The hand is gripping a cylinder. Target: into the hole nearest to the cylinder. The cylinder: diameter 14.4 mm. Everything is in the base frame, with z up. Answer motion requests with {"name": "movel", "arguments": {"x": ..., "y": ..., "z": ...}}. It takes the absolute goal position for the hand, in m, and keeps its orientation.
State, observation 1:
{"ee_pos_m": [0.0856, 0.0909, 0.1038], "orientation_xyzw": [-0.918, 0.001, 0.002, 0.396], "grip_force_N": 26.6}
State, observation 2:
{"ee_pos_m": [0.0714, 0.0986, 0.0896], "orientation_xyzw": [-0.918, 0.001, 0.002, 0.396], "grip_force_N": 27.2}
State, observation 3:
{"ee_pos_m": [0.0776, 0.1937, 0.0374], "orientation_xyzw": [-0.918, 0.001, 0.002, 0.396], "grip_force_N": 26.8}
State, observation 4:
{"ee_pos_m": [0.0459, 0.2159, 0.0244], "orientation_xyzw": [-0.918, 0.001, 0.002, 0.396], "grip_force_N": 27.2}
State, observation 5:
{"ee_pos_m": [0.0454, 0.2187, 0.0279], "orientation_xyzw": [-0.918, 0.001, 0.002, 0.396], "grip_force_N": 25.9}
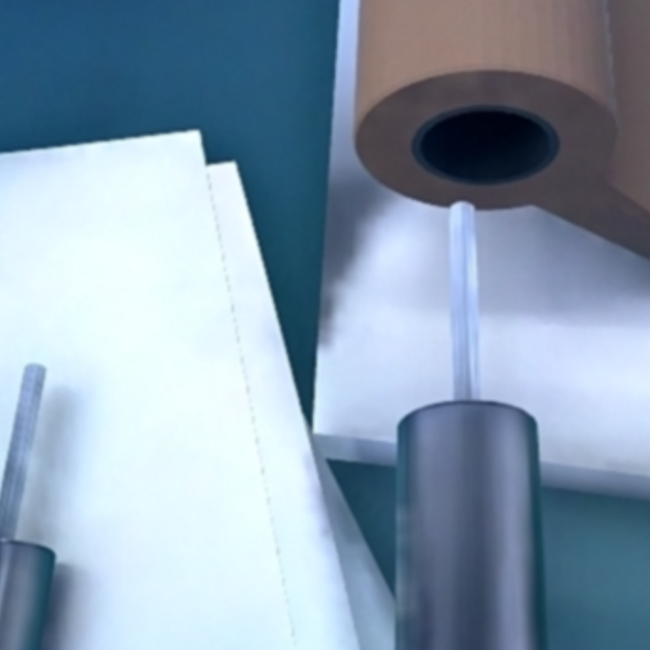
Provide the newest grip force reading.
25.9 N
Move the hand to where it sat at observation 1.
{"name": "movel", "arguments": {"x": 0.0856, "y": 0.0909, "z": 0.1038}}
